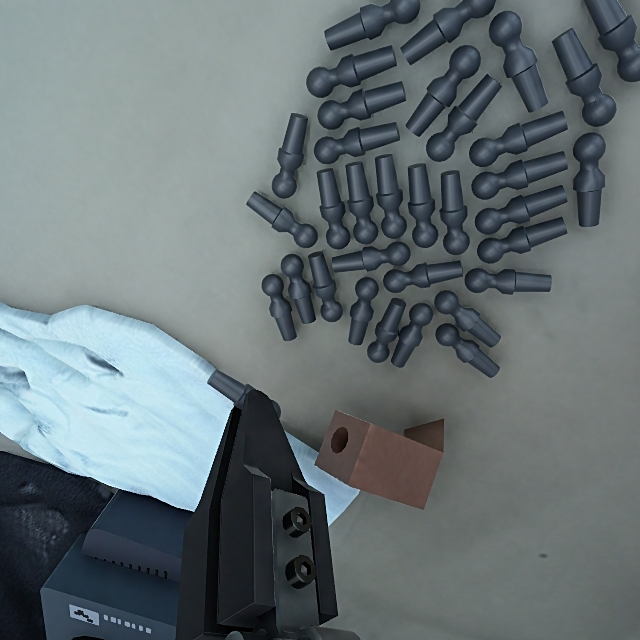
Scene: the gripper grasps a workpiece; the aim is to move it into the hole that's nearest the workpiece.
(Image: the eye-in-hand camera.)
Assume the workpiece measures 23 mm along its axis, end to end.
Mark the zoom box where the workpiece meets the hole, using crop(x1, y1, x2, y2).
crop(190, 340, 390, 540)
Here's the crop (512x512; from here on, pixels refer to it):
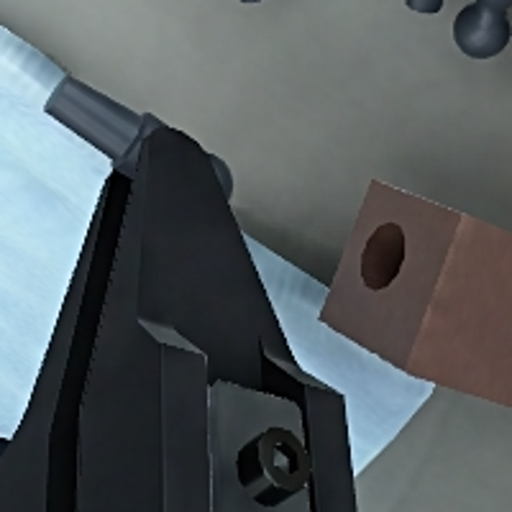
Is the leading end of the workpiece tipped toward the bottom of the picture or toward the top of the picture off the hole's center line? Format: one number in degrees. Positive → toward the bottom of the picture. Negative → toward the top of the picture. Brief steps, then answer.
Leading end at x=227, y=201
20 mm back along its center line: x=79, y=107
If it were straight, that would be at x=71, y=143
The difference has a component of 36.5 px toward the top of the picture
At about 9.54 px/mm, that's 36.5 / 9.54 = 3.8 mm
Its tail end leans asin(3.8 / 20) = 11° that way, so its leading end points toward the bottom of the picture
Final answer: 11
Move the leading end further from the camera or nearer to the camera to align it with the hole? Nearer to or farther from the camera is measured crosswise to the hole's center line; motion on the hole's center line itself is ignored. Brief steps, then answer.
Leading end at x=227, y=201, hole at x=382, y=256
Gap along the axis ≈ 21.0 mm
Pushed straight in, it lands at x=371, y=254
Its miss has a component of 11.8 px further from the camera
Scale that way ≈ 4.92 px/mm
Offset = 11.8 / 4.92 = 2.4 mm
Final answer: nearer
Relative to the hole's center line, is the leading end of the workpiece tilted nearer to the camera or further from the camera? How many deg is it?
nearer, 10°
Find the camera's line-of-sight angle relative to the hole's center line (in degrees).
54°
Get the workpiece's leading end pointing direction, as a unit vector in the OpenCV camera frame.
[0.78, 0.56, 0.29]
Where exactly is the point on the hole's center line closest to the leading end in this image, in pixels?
x=237, y=202
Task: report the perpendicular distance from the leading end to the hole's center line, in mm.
2.4 mm
